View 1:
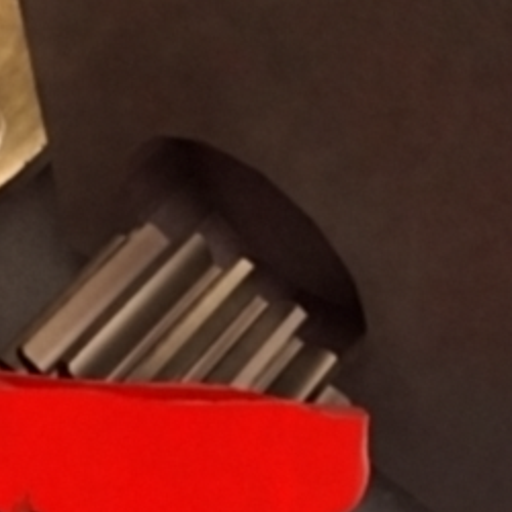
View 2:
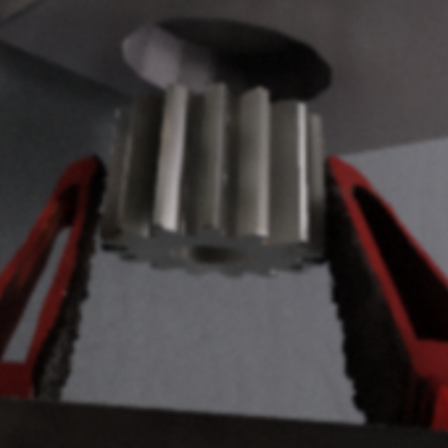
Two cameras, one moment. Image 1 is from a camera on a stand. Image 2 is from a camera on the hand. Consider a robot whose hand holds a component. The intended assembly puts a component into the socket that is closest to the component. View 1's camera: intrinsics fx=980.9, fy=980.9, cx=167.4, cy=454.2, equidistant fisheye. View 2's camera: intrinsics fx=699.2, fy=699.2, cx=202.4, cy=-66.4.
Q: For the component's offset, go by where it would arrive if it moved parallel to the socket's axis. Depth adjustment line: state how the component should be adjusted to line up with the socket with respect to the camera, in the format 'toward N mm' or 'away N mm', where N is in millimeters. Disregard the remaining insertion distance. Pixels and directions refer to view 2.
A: toward 7 mm
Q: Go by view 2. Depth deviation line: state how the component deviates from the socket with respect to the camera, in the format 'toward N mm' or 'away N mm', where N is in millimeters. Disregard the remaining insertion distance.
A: away 7 mm
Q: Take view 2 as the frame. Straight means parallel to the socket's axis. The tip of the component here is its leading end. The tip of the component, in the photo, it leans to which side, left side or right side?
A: left
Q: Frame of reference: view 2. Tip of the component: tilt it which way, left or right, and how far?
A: 5° to the right
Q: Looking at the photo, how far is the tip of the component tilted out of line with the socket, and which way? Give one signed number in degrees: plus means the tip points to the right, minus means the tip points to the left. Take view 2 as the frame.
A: -5°
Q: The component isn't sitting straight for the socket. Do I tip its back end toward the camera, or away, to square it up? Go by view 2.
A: Away
